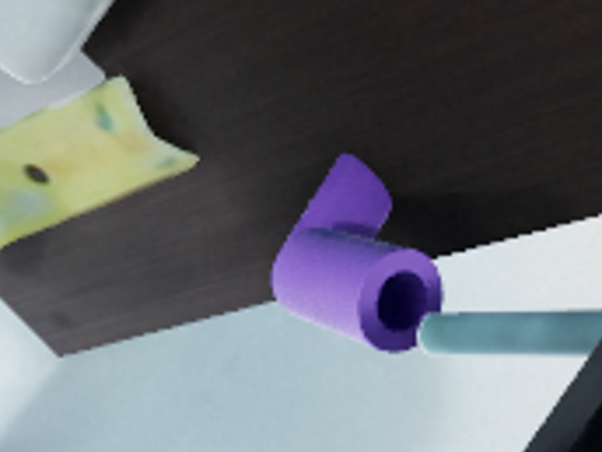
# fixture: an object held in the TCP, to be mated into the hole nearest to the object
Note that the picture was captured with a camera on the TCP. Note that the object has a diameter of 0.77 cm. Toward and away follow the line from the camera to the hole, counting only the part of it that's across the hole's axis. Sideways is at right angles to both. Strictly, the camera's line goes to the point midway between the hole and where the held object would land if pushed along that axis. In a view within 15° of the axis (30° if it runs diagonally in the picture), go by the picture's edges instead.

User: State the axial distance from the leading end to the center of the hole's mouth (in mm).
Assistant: 10.7

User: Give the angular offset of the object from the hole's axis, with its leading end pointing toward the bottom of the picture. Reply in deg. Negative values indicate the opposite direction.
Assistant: 12

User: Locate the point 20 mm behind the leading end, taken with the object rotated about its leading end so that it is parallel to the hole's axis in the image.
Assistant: (493, 355)

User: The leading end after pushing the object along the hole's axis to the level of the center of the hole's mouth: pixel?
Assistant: (404, 323)

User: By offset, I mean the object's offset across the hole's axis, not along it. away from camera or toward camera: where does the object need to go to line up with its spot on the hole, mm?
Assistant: toward camera, 2.3 mm

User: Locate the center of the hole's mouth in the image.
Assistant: (401, 300)

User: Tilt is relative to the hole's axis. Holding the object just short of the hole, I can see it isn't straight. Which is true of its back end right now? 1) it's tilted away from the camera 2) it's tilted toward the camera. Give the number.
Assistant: 1

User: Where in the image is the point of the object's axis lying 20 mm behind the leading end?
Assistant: (507, 333)

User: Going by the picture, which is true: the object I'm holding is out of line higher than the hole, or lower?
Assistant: lower
